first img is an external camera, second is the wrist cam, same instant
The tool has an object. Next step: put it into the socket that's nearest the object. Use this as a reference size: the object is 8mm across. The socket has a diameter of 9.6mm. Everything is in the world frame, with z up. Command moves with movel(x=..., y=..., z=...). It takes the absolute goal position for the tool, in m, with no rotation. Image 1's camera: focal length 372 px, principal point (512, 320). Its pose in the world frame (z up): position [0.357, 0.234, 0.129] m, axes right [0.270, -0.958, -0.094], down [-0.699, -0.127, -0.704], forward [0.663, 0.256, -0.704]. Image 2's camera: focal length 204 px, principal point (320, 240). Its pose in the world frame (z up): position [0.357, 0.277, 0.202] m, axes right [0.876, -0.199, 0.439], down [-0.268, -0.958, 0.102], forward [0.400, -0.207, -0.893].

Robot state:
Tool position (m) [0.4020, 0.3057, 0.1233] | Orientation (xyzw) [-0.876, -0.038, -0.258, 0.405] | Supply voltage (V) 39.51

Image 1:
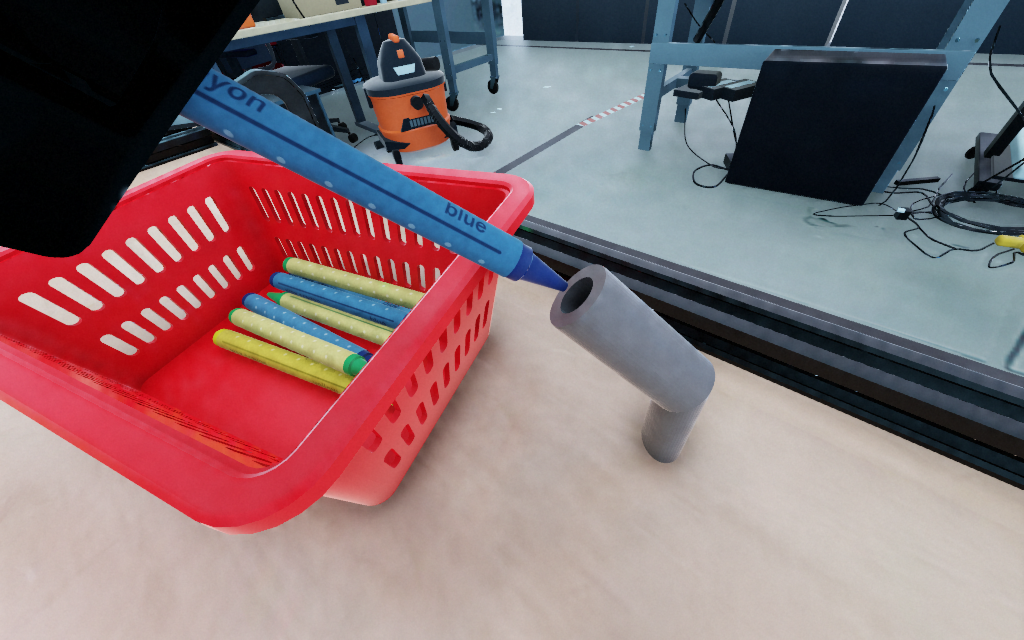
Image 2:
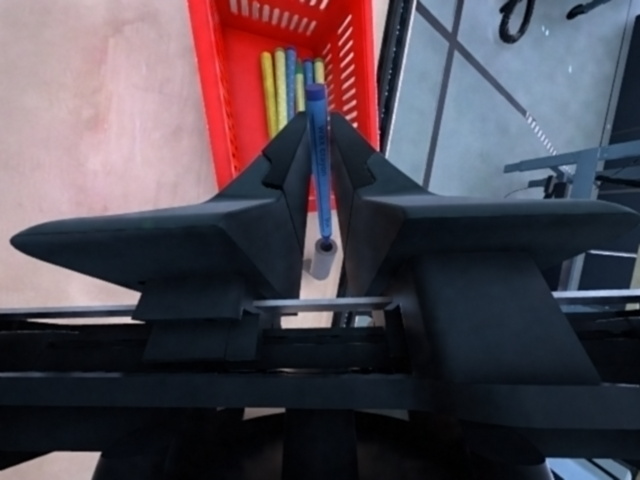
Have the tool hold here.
movel(x=0.4020, y=0.3057, z=0.1233)
